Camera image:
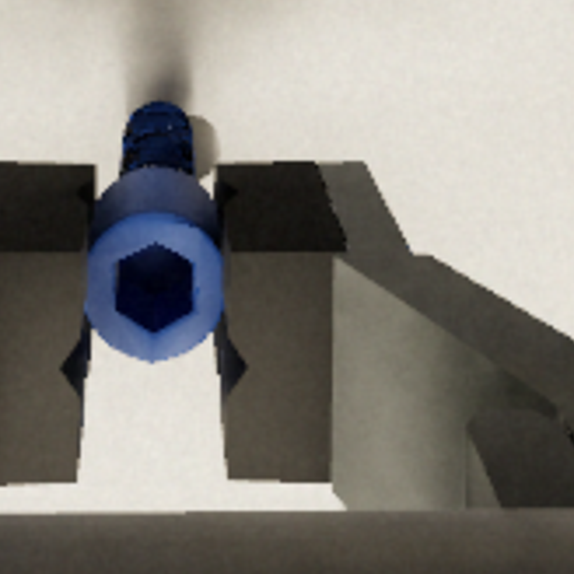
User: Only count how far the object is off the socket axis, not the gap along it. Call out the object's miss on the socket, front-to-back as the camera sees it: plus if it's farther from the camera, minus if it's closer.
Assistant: -4.5 mm
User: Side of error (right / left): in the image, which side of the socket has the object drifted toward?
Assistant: Left
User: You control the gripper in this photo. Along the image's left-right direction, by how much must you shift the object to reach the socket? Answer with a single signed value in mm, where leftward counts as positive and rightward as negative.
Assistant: -2.7 mm
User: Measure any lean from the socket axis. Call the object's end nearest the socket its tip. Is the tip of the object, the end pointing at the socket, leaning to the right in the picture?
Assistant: Yes
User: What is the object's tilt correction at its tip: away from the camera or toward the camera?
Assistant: The tip needs 9° toward the camera.
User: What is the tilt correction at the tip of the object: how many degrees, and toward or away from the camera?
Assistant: 9° toward the camera
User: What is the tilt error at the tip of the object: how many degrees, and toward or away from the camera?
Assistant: 9° away from the camera
